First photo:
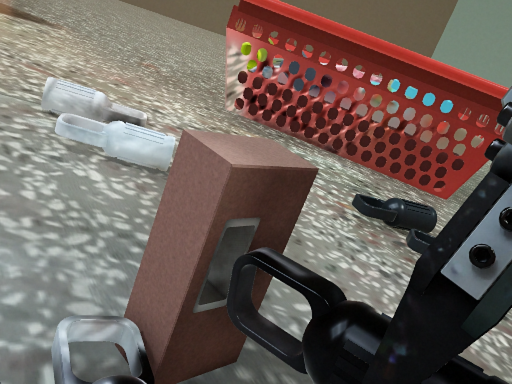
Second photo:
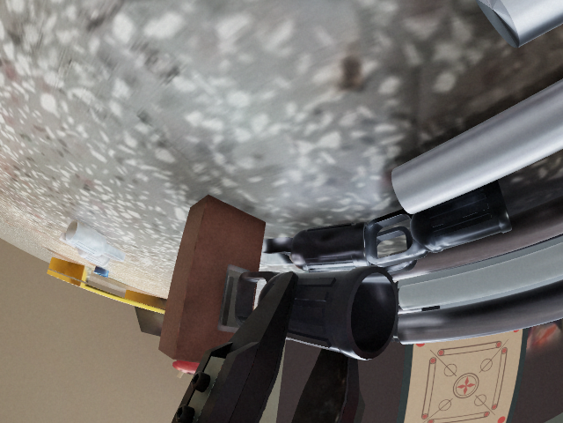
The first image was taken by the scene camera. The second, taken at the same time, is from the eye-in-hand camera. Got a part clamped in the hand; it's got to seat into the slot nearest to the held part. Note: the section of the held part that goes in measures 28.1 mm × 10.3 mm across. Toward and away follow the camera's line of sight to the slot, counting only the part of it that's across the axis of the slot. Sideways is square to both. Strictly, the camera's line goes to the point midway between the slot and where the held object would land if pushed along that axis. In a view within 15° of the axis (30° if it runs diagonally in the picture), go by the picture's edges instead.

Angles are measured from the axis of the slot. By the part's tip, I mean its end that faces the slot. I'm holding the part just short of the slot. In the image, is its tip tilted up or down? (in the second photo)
Up
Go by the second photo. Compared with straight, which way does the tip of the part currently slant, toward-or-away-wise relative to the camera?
Away from the camera
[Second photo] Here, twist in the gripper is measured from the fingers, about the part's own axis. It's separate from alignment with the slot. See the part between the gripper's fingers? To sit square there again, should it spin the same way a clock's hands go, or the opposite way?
It should spin the same way as a clock's hands, by 27°.
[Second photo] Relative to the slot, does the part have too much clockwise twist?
No.
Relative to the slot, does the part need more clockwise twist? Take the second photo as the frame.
Yes.
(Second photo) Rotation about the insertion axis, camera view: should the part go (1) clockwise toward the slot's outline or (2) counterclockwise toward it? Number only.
1
